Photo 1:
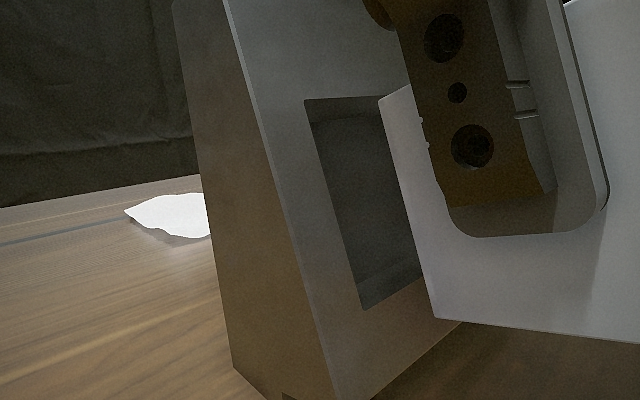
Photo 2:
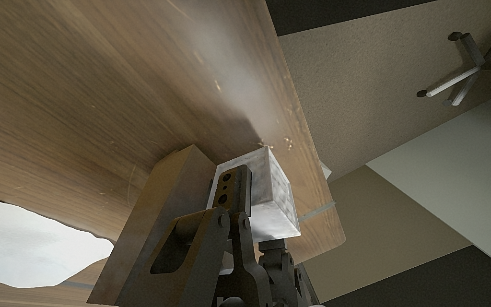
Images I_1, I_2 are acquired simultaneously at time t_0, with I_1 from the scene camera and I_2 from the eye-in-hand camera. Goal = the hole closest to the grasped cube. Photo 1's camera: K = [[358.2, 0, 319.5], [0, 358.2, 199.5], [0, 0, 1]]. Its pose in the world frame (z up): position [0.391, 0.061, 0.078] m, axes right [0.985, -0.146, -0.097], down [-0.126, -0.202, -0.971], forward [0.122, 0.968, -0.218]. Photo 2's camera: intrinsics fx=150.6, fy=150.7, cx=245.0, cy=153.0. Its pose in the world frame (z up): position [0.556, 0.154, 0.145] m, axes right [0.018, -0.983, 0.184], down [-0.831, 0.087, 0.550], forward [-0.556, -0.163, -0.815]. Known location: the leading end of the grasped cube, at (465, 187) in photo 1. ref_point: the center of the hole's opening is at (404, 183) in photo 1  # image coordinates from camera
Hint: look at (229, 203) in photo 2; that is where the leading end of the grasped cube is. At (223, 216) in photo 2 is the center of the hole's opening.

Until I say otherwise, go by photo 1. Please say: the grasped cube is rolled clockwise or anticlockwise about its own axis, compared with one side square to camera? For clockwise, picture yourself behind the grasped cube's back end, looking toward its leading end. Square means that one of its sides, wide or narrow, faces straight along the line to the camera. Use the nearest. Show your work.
Across its leading end, its midline runs from (440, 97) to (490, 278)
Square to the camera, that would run from (445, 97) to (486, 280)
So it's rolled about 5° anticlockwise
Final answer: anticlockwise
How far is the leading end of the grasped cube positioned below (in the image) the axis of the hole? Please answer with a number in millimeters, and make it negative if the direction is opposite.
5.0
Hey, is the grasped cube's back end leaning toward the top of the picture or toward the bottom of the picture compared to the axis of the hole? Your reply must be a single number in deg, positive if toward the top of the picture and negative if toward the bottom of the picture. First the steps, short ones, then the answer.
Leading end at (465, 187)
30 mm back along its center line: (599, 160)
If it were straight, that would be at (599, 158)
The difference has a component of 1.3 px toward the bottom of the picture
At about 4.9 px/mm, that's 1.3 / 4.9 = 0.3 mm
Its back end leans asin(0.3 / 30) = 1° that way, so its leading end points toward the top of the picture
Final answer: -1
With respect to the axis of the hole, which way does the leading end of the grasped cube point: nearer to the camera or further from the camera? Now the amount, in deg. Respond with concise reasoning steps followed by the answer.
If it were straight, the grasped cube would be seen about 60° from end-on
It's seen about 60° from end-on
Its back end leans 60 - 60 = 0°
Final answer: 0°
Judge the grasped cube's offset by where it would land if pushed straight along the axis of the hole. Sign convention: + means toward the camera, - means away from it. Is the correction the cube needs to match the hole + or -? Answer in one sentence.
The correction is +.
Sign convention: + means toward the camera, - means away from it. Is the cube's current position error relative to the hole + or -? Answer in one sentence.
The error is -.
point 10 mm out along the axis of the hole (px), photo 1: (434, 175)
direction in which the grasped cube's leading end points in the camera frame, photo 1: [-0.59, 0.16, 0.79]
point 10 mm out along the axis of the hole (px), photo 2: (232, 214)
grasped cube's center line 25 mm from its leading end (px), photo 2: (253, 197)
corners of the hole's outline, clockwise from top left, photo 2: (211, 178), (240, 204), (236, 256), (194, 235)
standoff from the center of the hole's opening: 12.3 mm
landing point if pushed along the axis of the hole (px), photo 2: (218, 206)
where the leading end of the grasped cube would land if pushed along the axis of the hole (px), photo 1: (427, 195)
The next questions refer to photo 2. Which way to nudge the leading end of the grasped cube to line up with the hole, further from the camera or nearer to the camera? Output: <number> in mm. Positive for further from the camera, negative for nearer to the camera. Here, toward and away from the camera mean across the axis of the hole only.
4.6
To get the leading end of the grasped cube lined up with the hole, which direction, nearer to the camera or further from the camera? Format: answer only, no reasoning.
further
